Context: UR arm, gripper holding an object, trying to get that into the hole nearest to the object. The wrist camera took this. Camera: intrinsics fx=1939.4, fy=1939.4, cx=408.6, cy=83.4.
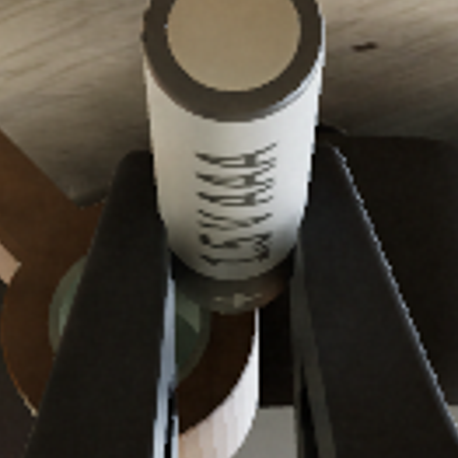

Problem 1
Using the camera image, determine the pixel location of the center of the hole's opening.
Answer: [130, 320]
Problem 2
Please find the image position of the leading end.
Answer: [231, 255]
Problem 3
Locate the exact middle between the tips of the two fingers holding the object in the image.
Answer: [229, 189]
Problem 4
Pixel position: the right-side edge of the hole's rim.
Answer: [200, 321]
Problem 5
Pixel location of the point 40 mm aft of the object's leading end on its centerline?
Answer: [233, 57]
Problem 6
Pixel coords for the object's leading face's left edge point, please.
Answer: [166, 253]
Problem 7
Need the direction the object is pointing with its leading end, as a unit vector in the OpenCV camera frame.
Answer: [-0.09, 0.37, 0.93]
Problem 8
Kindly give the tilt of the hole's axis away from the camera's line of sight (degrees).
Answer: 12.6 deg
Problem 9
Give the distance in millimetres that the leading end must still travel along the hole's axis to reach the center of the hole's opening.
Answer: Can't tell exactly when looking along the axis: about 6 to 23 mm. A look from the side would settle it.
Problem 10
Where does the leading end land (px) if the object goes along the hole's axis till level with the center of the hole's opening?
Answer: [233, 295]
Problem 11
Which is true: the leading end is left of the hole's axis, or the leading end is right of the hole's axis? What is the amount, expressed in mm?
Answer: Right, 8.5 mm
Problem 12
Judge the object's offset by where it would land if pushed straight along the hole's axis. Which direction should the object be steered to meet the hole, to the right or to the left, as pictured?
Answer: It should be steered to the left.
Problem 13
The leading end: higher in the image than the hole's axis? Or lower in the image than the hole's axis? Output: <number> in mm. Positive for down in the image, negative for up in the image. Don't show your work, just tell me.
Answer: -2.2
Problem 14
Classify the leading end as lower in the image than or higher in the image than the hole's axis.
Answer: Higher
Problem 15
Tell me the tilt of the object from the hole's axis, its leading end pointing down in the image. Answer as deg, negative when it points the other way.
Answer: 2.7
